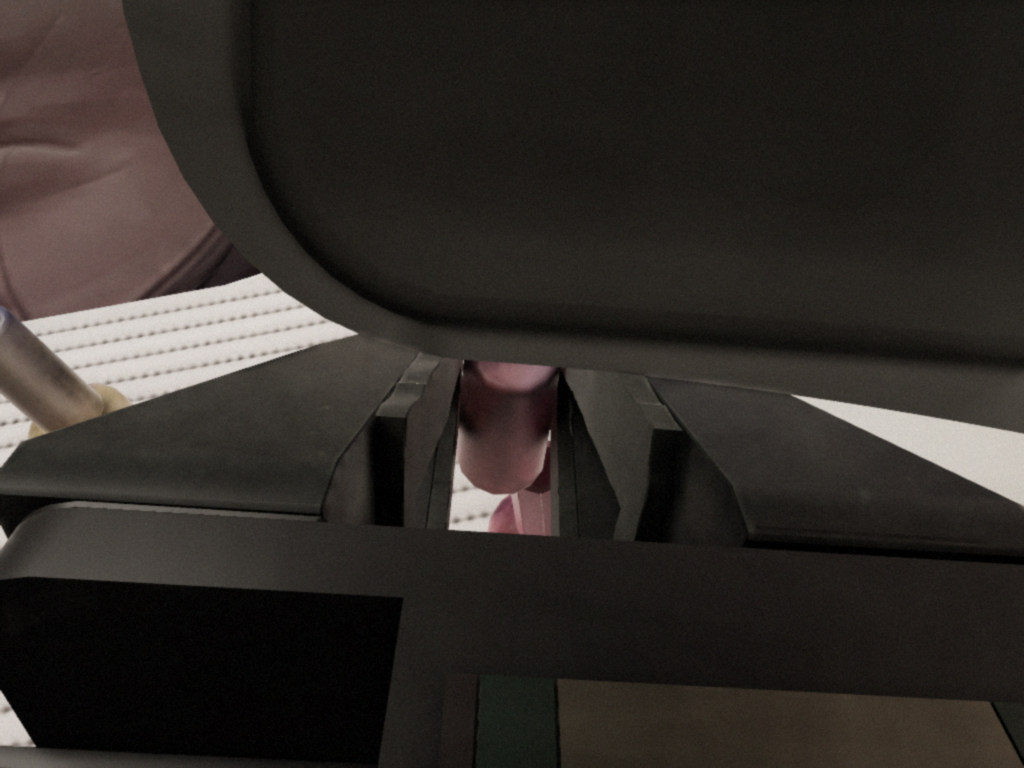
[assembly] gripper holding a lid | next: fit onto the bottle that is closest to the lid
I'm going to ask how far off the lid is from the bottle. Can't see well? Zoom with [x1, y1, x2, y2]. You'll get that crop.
[340, 290, 630, 580]
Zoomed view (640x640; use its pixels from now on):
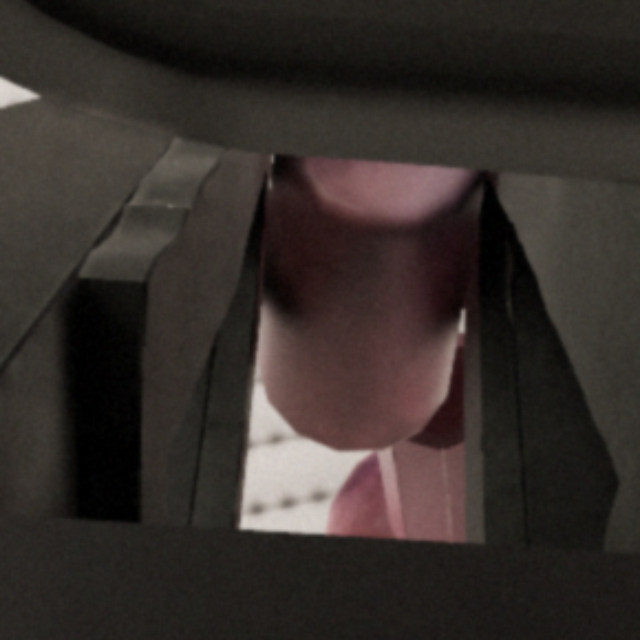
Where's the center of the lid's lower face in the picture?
(354, 365)
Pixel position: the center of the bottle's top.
(437, 386)
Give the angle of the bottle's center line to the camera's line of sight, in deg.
28
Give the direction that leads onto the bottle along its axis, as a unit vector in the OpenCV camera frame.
[0.07, 0.56, 0.83]
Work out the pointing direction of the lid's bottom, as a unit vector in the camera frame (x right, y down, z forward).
[-0.07, 0.54, 0.84]
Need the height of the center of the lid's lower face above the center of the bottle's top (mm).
10
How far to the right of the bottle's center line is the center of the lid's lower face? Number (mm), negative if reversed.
-7
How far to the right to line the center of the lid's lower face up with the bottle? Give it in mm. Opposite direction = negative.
+7
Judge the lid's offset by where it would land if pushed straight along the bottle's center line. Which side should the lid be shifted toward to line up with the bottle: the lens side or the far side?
the far side
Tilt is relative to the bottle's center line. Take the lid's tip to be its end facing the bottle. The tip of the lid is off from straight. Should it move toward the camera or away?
toward
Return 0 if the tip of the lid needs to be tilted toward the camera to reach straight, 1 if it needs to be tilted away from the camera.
0
